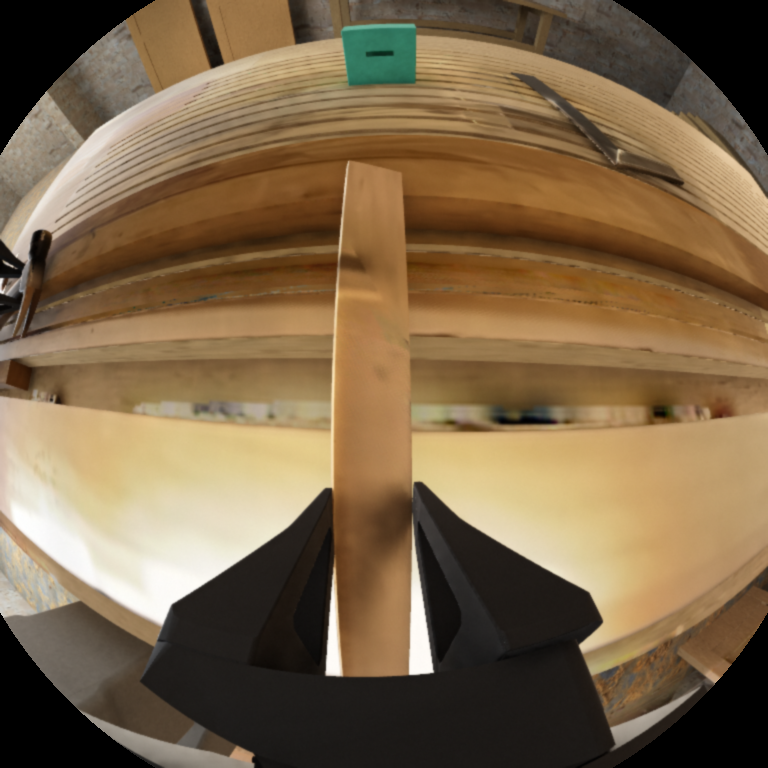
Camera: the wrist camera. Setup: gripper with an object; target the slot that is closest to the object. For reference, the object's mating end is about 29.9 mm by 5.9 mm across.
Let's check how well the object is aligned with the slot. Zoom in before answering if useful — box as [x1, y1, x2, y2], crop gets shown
[150, 20, 530, 400]
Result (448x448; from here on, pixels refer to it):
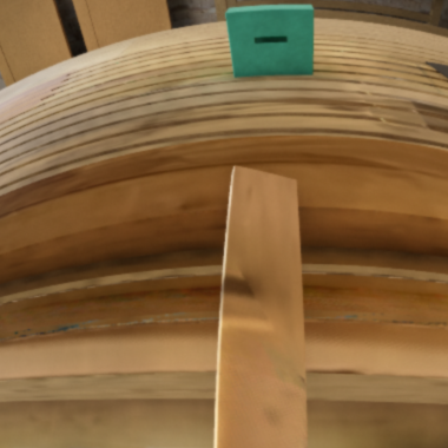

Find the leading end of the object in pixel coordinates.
(264, 175)

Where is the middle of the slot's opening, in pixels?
(270, 39)

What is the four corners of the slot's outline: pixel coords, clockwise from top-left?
(254, 37), (287, 36), (287, 42), (254, 43)

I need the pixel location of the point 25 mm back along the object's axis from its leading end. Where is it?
(263, 210)

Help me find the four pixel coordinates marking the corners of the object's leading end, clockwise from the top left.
(234, 165), (296, 178), (292, 186), (231, 174)

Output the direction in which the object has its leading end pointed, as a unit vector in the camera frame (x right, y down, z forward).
[-0.01, -0.98, 0.19]

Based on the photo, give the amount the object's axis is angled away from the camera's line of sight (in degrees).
39.2

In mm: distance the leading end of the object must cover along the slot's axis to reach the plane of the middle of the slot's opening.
Unclear from nearly end-on: roughly 231 to 274 mm. A look from the side would help.

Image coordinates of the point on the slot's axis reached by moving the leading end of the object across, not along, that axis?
(262, 175)

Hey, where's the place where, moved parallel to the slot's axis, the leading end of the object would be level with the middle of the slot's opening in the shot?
(271, 39)

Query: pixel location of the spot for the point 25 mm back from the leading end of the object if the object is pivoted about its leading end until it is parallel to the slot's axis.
(262, 208)

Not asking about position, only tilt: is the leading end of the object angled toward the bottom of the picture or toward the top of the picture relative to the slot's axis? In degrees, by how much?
3.0° up

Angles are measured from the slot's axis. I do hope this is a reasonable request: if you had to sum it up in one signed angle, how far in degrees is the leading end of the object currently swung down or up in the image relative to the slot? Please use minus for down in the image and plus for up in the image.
+3.0°

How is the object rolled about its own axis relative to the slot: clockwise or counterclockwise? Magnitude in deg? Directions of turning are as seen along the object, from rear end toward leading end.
20.3° clockwise

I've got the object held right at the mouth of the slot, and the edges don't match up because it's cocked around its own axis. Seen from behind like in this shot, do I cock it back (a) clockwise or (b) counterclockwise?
b
